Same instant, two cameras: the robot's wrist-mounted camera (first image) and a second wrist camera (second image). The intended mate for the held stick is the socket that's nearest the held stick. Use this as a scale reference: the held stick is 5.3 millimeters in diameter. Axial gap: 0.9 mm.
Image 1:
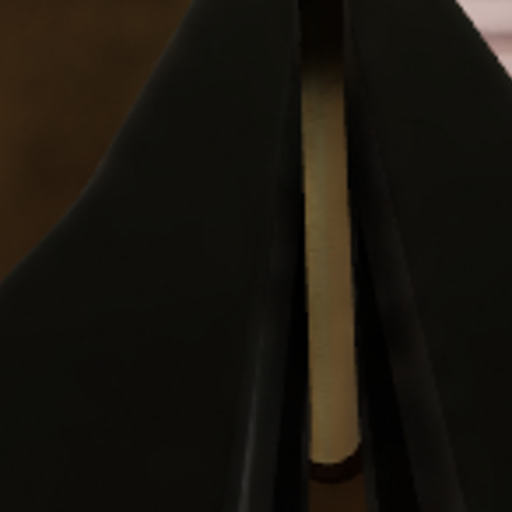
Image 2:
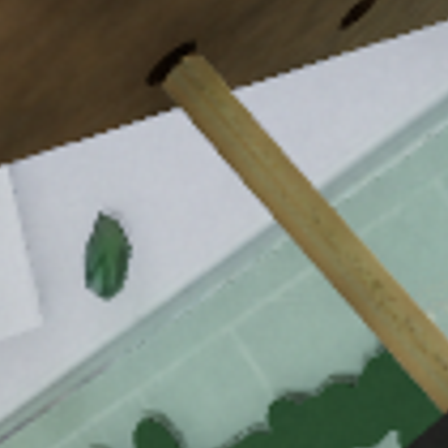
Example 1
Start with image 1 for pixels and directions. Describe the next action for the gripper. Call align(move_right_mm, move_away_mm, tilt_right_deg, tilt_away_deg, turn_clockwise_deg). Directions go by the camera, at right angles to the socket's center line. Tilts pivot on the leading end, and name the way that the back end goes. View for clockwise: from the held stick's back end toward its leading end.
align(0.3, -0.1, -1, -1, 0)
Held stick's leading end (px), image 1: (327, 430)
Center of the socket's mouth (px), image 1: (330, 436)
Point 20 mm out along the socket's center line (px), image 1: (326, 321)
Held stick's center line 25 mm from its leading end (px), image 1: (323, 271)
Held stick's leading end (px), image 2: (178, 67)
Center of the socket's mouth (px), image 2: (171, 63)
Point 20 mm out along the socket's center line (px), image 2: (292, 204)
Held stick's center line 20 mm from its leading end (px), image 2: (300, 209)
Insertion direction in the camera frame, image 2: [-0.66, -0.72, 0.20]
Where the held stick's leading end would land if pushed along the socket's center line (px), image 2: (173, 61)
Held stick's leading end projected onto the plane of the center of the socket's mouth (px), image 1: (327, 435)
